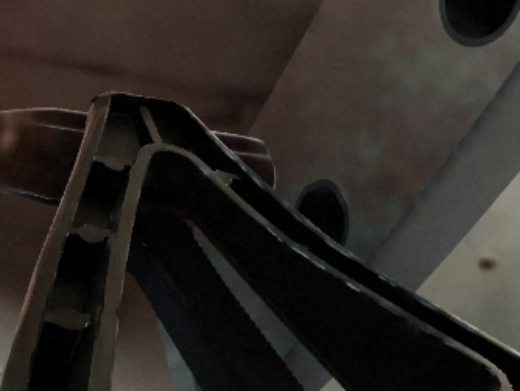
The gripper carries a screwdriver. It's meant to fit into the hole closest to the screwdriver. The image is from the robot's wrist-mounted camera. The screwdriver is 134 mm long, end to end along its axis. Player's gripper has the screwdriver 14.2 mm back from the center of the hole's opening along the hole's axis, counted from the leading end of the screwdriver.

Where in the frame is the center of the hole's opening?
x=317, y=227

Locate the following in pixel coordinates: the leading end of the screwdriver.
x=261, y=182

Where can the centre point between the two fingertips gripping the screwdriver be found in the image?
x=122, y=147

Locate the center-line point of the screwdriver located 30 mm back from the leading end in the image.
x=85, y=161

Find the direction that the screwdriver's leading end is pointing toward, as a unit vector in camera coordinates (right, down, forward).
[0.86, 0.15, 0.48]

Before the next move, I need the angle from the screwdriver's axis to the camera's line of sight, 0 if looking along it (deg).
59.4 degrees

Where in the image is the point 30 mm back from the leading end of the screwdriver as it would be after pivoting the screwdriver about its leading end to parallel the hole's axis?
x=86, y=158

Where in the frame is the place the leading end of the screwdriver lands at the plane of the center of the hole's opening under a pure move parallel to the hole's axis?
x=329, y=190

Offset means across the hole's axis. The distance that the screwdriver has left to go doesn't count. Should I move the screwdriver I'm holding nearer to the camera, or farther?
I should move it farther.

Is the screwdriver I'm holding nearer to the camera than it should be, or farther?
It's nearer than it should be.

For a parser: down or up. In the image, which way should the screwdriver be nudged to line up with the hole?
down
